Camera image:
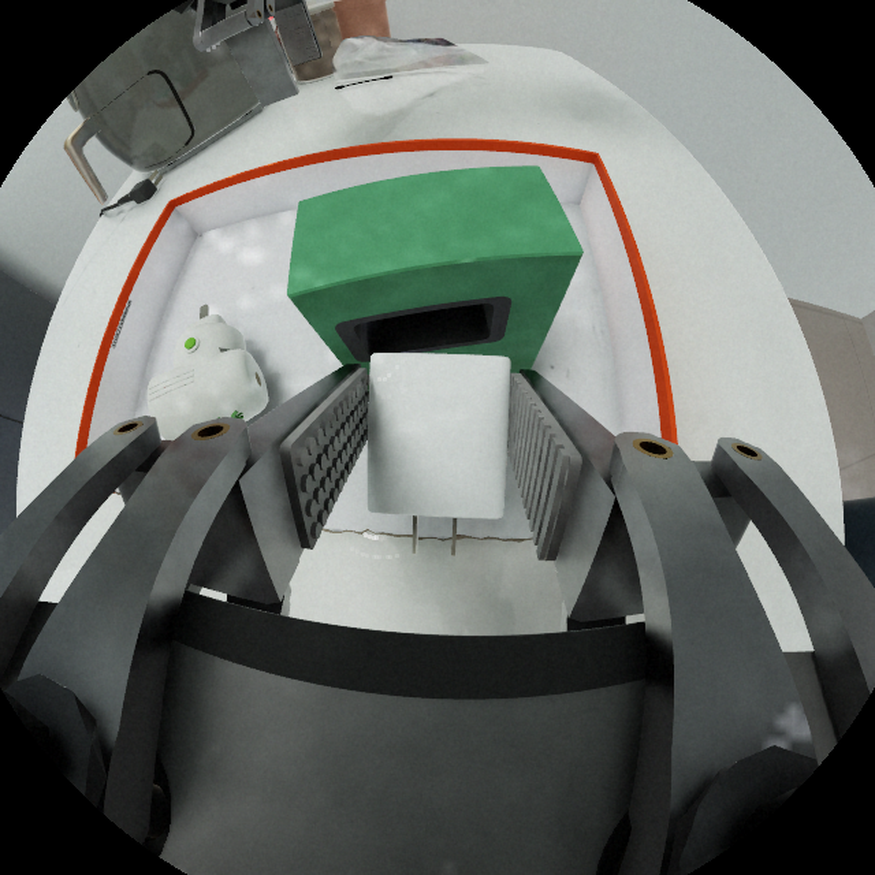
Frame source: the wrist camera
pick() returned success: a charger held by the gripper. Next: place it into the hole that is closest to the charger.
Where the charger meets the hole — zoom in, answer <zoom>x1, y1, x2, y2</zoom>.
<zoom>220, 270, 590, 640</zoom>
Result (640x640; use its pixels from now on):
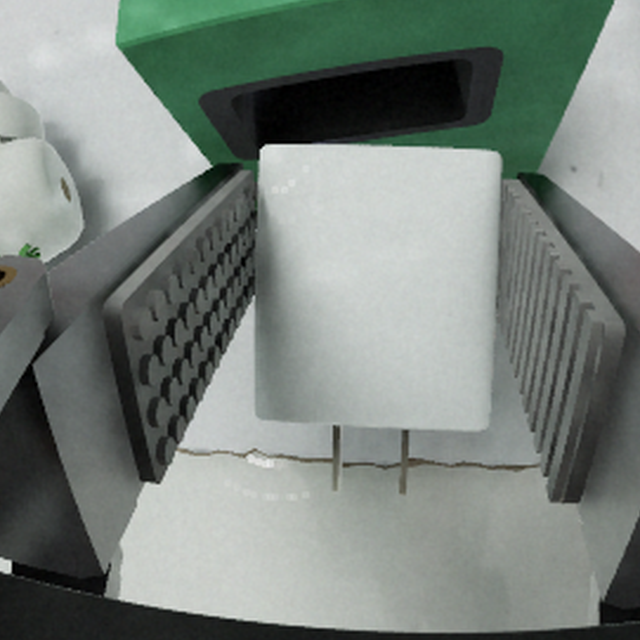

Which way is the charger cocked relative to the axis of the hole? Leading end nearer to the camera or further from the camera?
Nearer

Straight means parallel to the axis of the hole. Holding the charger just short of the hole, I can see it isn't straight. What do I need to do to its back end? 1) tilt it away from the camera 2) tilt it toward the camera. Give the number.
2

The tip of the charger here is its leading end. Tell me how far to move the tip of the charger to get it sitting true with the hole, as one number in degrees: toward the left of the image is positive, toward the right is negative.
11°

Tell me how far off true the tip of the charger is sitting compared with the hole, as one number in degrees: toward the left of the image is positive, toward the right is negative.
-11°

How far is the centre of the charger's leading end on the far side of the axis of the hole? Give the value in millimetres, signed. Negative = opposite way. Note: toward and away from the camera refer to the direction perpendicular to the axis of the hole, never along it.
3.7

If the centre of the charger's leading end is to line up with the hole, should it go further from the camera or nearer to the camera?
Nearer
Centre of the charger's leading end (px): [382, 155]
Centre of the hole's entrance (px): [356, 107]
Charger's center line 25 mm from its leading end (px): [377, 292]
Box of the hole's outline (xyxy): [226, 57, 474, 152]
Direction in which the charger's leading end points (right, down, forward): [0.04, -1.00, -0.06]
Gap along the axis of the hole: 8.7 mm
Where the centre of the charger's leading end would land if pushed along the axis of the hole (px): [375, 114]
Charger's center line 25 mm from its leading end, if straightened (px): [402, 288]
